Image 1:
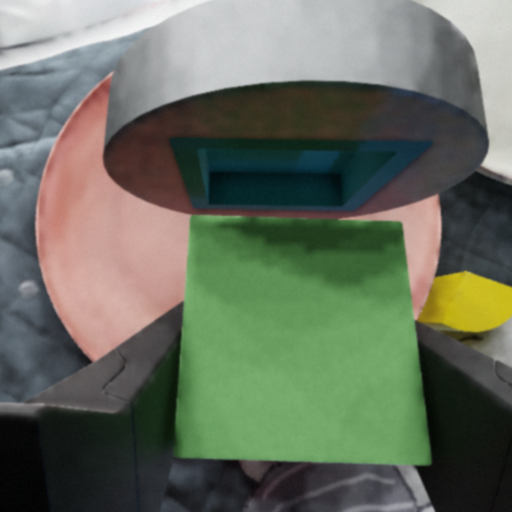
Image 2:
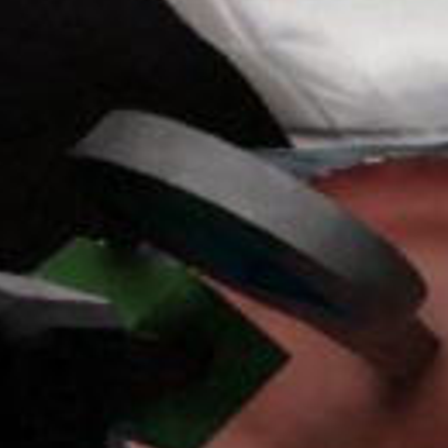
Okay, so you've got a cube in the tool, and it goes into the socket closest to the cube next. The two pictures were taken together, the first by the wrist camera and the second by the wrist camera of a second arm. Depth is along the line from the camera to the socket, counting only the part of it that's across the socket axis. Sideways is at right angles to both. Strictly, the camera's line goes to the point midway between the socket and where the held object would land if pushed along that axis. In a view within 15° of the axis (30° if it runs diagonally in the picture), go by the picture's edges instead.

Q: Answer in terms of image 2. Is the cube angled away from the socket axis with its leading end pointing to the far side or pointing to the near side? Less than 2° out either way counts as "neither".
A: far side
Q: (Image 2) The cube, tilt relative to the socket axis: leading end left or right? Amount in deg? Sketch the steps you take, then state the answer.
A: Leading end at (191, 298)
10 mm back along its center line: (169, 319)
If it were straight, that would be at (172, 320)
The difference has a component of 3.4 px left
At about 3.69 px/mm, that's 3.4 / 3.69 = 0.9 mm
Its back end leans asin(0.9 / 10) = 5° that way, so its leading end points right
Answer: right, 5°
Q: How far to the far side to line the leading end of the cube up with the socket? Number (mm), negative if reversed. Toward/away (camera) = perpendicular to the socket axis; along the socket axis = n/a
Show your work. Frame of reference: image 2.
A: Image 2: leading end at (191, 298), socket at (242, 262)
Image 1: leading end at (282, 246), socket at (284, 183)
Let g be the gap along the axis, d the offset away from image 2's camera, and s the offset to the right in image 2
s ≈ -4.0 mm
In image 2 it looks 20.0 mm out along the axis: 0.97 g + 0.23 d = 20.0
In image 1 it looks -0.7 mm across the axis (right is positive): -0.87 d + 0.5 s = -0.7
Solving: g = 21.0 mm, d = -1.5 mm
Answer: 1.5
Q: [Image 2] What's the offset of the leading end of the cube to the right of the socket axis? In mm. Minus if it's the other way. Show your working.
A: Leading end at (191, 298), socket at (242, 262)
Gap along the axis ≈ 20.9 mm
Pushed straight in, it lands at (230, 254)
Its miss has a component of 14.0 px left
Scale that way ≈ 3.47 px/mm
Offset = 14.0 / 3.47 = 4.0 mm
Answer: -4.0
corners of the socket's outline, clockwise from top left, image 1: (196, 148), (397, 151), (342, 206), (208, 204)
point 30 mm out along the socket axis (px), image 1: (285, 279)
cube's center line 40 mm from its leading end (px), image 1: (284, 395)
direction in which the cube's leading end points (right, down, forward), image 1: [0.03, -0.94, 0.34]
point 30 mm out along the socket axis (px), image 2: (186, 326)
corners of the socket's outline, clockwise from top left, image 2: (126, 202), (244, 235), (346, 314), (240, 284)
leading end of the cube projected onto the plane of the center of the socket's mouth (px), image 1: (281, 178)
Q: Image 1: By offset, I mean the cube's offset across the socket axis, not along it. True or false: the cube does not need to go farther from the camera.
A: False
